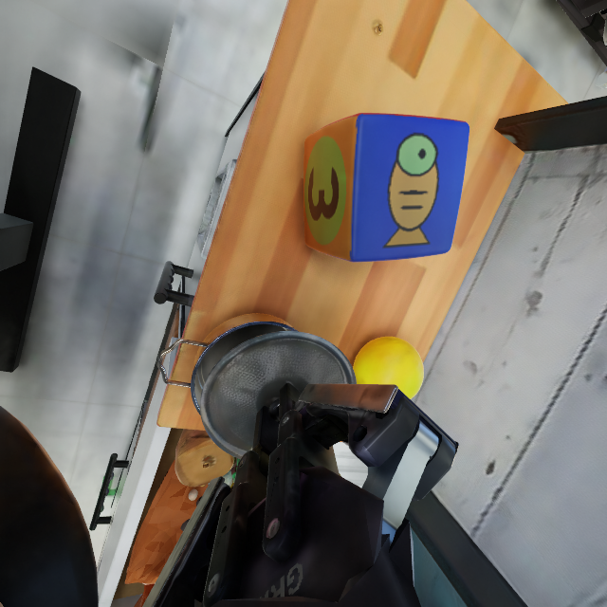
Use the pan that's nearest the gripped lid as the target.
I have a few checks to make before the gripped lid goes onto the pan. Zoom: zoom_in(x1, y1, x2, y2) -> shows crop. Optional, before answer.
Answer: zoom_in(110, 170, 430, 490)
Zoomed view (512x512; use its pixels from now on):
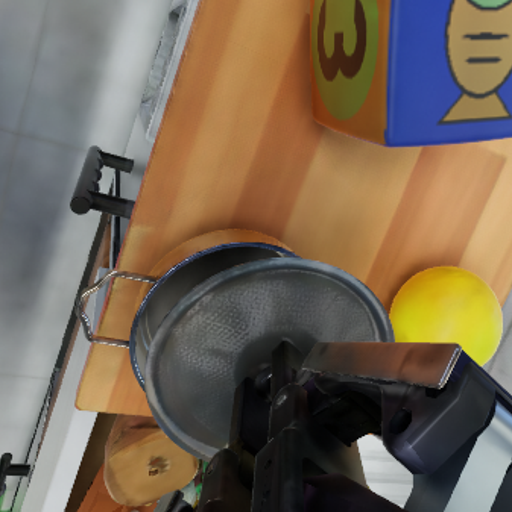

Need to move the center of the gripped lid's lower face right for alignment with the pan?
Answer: no

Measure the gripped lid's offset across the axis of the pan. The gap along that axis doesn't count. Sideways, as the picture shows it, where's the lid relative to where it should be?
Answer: Too far right

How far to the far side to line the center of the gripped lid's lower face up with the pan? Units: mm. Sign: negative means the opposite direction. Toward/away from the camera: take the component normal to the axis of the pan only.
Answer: 10.5

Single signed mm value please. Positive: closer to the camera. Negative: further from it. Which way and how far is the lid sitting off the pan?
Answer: 10.5

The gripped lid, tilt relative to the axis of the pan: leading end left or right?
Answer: right
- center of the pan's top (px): [237, 337]
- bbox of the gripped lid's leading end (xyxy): [145, 256, 393, 465]
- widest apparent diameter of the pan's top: 211 px
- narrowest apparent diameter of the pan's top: 172 px
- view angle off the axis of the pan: 34°
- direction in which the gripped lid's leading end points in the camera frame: [-0.21, -0.34, 0.92]
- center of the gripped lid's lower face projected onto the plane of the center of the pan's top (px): [248, 312]
